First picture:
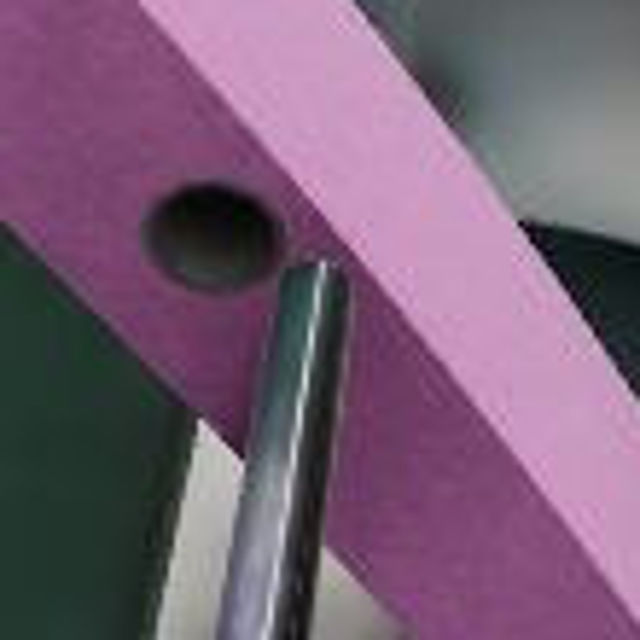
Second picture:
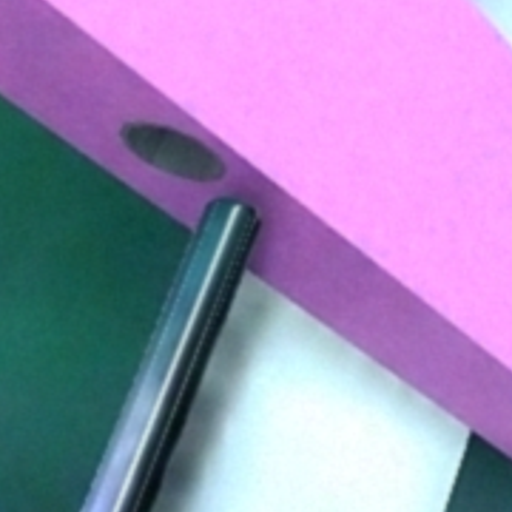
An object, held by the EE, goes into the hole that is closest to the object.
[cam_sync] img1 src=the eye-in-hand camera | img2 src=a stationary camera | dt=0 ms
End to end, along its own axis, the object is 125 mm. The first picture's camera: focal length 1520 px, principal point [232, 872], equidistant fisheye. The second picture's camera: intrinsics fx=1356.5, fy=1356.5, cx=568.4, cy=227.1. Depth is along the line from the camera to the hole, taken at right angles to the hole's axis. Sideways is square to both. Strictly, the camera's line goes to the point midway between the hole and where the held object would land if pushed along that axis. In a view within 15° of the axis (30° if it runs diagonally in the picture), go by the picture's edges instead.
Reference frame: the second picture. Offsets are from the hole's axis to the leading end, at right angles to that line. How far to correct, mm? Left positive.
7.5 mm
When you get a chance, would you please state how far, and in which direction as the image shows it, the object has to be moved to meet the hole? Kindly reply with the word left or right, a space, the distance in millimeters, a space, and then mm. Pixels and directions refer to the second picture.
left 7.5 mm
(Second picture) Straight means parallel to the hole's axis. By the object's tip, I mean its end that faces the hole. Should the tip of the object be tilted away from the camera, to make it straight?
Yes
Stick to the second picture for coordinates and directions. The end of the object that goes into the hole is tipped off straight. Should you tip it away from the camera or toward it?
away
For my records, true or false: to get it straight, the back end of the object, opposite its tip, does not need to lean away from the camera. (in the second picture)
True
